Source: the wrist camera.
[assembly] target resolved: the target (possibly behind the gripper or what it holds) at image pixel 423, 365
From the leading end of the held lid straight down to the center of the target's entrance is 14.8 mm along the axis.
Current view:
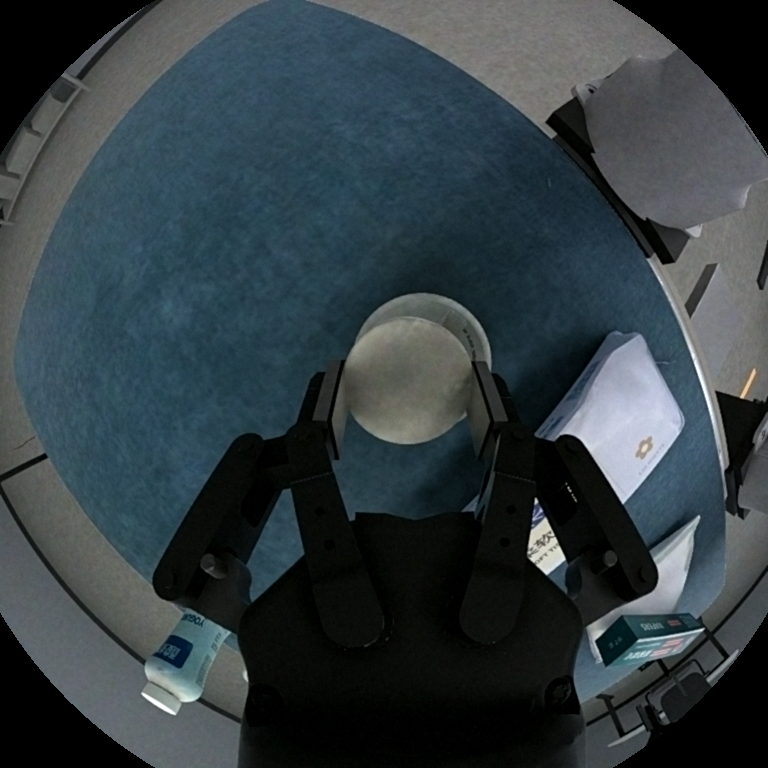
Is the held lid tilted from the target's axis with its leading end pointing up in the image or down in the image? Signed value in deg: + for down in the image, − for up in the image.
-6.5

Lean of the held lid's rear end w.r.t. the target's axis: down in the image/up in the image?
down

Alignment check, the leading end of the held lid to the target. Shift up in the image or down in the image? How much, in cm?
up, 0.2 cm

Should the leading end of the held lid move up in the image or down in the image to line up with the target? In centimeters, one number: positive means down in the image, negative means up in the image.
-0.2

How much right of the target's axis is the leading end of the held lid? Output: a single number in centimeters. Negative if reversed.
-0.9

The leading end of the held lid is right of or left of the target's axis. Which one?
left
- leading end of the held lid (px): (406, 373)
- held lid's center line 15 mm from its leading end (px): (408, 382)
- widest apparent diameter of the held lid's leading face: 113 px
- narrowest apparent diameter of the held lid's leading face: 109 px
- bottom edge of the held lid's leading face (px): (405, 425)
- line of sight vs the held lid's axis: 15.2°
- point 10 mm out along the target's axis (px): (424, 367)
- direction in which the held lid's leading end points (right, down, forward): [0.03, -0.29, 0.96]
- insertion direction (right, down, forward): [0.04, -0.18, 0.98]
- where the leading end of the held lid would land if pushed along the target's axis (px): (405, 369)
